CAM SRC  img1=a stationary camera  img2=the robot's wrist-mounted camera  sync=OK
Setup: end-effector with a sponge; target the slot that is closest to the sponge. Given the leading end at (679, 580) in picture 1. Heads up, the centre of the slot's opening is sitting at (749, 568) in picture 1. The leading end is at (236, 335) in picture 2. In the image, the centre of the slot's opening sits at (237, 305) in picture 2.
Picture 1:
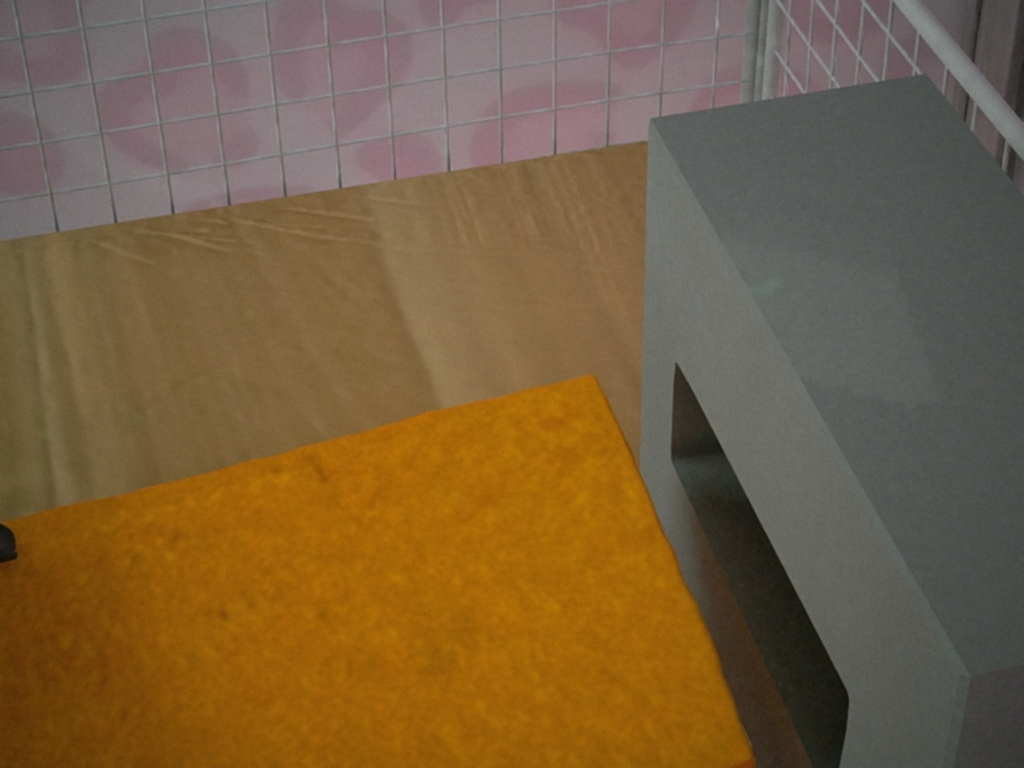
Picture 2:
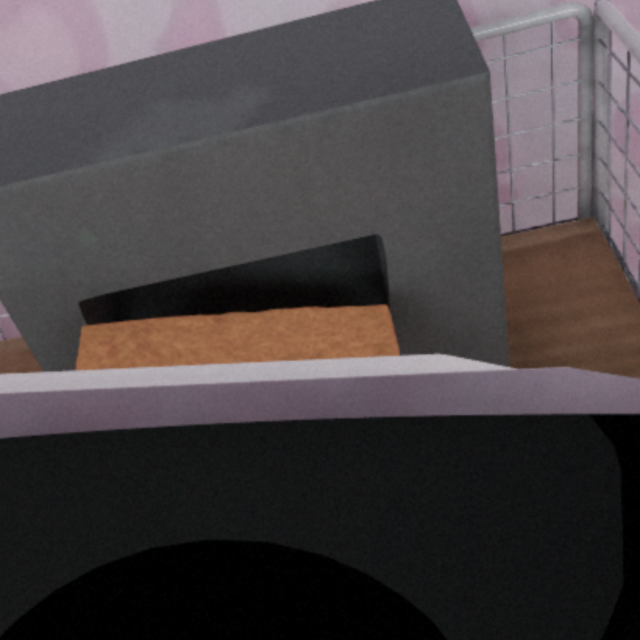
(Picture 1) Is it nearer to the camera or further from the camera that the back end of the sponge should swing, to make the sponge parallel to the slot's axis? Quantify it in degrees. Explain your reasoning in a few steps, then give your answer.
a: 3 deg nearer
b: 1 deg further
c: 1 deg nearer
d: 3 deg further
Leading end at (679, 580)
50 mm back along its center line: (338, 672)
If it were straight, that would be at (334, 651)
The difference has a component of 1.4 px further from the camera
At about 0.47 px/mm, that's 1.4 / 0.47 = 3.0 mm
Its back end leans asin(3.0 / 50) = 3° that way, so its leading end points nearer to the camera
=> a
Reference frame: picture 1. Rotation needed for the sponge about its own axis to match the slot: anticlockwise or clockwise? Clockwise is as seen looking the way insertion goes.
Anticlockwise
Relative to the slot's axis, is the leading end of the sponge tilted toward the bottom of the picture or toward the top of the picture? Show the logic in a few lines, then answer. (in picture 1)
Leading end at (679, 580)
50 mm back along its center line: (338, 672)
If it were straight, that would be at (334, 651)
The difference has a component of 22.0 px toward the bottom of the picture
At about 7.26 px/mm, that's 22.0 / 7.26 = 3.0 mm
Its back end leans asin(3.0 / 50) = 3° that way, so its leading end points toward the top of the picture
=> Up
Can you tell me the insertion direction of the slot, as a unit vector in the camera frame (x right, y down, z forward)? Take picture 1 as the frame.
[0.97, -0.18, 0.18]
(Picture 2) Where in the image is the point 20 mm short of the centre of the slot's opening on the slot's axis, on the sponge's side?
(237, 365)
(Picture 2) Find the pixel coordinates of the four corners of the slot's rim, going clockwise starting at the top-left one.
(73, 298), (381, 233), (395, 311), (109, 367)
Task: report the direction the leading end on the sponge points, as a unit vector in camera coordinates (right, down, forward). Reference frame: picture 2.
[-0.05, -0.75, 0.66]
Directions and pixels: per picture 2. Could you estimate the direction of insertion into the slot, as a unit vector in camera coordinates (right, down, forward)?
[-0.03, -0.70, 0.72]
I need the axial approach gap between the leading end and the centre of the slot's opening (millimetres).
10.4
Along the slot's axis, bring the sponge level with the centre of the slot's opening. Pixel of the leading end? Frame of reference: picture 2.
(236, 305)
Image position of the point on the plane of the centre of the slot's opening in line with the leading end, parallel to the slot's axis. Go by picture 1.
(749, 566)
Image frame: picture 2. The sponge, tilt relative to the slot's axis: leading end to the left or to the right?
Left
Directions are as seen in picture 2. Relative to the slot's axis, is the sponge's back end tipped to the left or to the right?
Right
